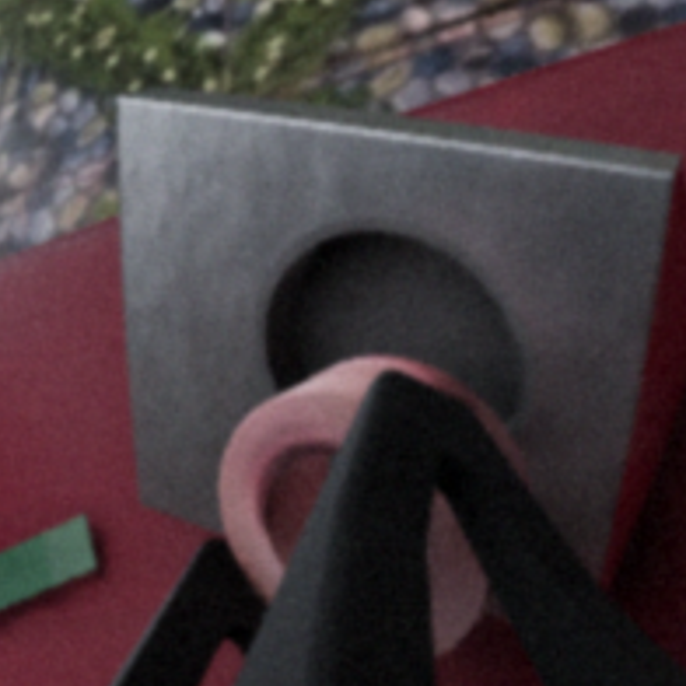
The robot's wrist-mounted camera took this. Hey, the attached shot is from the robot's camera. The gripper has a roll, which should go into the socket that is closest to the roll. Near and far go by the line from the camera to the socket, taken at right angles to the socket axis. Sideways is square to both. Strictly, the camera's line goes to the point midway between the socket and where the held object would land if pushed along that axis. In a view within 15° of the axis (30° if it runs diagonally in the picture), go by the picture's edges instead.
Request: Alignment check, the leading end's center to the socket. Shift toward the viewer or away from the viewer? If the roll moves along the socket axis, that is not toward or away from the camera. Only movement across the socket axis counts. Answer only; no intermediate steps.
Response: toward

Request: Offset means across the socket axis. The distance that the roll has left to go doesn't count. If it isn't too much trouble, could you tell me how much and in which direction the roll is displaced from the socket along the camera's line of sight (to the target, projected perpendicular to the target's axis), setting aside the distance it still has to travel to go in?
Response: 8 mm away from the camera

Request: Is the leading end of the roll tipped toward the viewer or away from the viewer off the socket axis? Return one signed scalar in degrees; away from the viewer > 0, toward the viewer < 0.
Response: 2

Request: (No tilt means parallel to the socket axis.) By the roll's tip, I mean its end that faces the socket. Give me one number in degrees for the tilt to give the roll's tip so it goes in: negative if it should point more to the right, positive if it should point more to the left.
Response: +8°

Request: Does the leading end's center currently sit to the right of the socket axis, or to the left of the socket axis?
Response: right

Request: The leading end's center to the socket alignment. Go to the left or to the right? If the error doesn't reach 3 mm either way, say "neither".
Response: left

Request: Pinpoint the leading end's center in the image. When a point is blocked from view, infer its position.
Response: (401, 489)

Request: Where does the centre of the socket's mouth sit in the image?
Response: (386, 364)

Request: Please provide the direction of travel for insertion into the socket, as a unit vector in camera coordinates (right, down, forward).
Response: [0.35, -0.24, 0.90]

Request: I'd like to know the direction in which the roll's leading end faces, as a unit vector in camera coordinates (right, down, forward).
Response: [0.45, -0.12, 0.89]

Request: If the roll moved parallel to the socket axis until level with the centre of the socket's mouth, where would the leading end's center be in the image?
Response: (429, 448)
